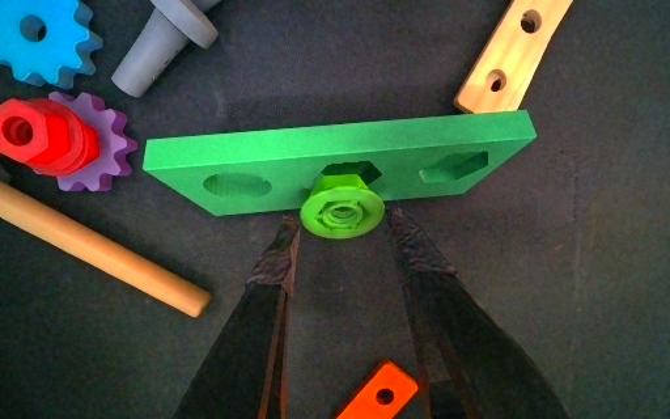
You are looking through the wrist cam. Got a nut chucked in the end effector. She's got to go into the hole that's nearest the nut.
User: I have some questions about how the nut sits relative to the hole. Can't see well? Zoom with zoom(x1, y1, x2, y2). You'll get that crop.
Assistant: zoom(240, 140, 400, 300)
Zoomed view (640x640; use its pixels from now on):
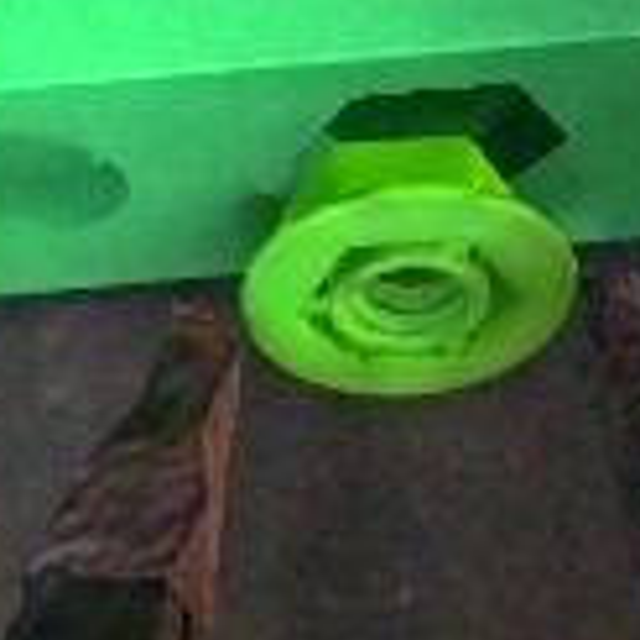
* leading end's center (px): (400, 217)
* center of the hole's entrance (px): (429, 151)
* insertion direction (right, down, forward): [-0.09, -0.95, 0.31]
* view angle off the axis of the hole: 65 degrees
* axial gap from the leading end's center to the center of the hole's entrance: 7.6 mm
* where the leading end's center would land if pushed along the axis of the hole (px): (393, 154)
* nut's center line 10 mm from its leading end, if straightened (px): (409, 304)
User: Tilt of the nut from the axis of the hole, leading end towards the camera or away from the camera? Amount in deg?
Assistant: away, 20 degrees
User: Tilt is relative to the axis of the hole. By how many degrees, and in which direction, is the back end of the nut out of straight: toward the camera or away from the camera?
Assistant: 20°, toward the camera
